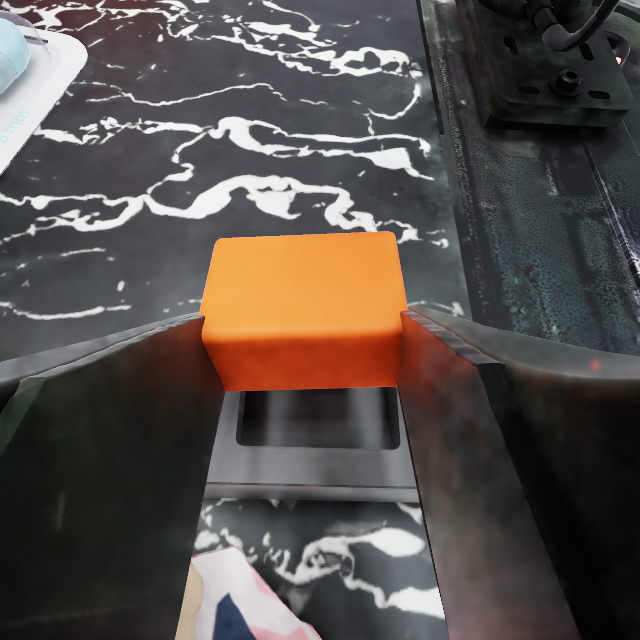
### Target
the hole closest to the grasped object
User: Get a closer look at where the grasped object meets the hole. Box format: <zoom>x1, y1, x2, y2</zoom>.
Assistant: <zoom>120, 240, 440, 560</zoom>
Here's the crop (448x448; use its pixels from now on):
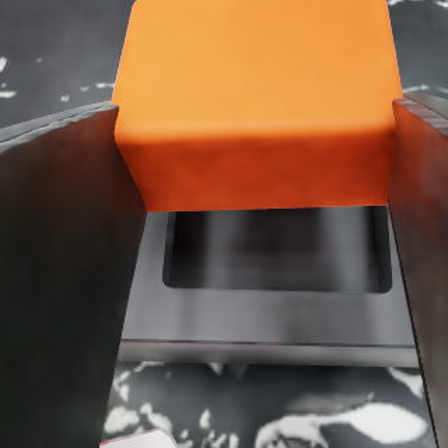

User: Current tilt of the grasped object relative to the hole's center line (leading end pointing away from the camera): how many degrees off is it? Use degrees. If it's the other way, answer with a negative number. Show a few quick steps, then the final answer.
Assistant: If it were straight, the grasped object would be seen about 27° from end-on
It's seen about 38° from end-on
Its top leans 38 - 27 = 11° away from the camera, so its leading end points towards the camera
=> -11

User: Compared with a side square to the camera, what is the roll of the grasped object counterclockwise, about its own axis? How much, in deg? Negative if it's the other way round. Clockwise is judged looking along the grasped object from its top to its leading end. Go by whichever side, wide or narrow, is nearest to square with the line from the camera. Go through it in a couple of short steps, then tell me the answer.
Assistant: Across its leading end, its midline runs from (146, 142) to (385, 134)
Square to the camera, that would run from (145, 152) to (384, 125)
So it's rolled about 6° clockwise
=> -6

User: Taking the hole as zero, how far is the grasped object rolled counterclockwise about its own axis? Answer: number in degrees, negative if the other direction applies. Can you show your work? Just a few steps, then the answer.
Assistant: Across its leading end, its midline runs from (146, 142) to (385, 134)
Matched to the hole, that would run from (146, 141) to (386, 136)
So it's rolled about 1° counterclockwise
=> 1

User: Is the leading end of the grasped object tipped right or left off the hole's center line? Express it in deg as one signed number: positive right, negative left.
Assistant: 7

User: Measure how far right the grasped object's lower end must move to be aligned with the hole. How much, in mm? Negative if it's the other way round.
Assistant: 4.3

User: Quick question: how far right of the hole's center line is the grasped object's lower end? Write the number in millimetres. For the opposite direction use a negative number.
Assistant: -4.3

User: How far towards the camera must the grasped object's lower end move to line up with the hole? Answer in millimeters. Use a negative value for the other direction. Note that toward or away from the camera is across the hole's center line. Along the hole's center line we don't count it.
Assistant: 5.8

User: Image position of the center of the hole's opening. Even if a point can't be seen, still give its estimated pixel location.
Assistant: (279, 210)

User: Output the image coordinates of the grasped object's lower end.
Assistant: (265, 138)

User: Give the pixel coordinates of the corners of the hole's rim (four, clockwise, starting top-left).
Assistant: (176, 135), (382, 142), (393, 293), (160, 287)

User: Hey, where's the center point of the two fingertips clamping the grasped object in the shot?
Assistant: (258, 87)

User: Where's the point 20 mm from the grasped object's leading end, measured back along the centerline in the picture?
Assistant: (256, 61)

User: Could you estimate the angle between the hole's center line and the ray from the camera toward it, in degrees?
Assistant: 20°

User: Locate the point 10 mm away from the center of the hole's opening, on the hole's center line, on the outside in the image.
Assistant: (282, 192)

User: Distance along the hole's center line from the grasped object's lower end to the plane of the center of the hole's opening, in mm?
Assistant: 20.3 mm

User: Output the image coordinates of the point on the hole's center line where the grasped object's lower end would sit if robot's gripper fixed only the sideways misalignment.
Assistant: (285, 170)

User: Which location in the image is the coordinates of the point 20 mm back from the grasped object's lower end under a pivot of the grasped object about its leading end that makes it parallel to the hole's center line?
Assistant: (270, 81)

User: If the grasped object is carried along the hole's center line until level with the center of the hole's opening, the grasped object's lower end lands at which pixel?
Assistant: (261, 181)
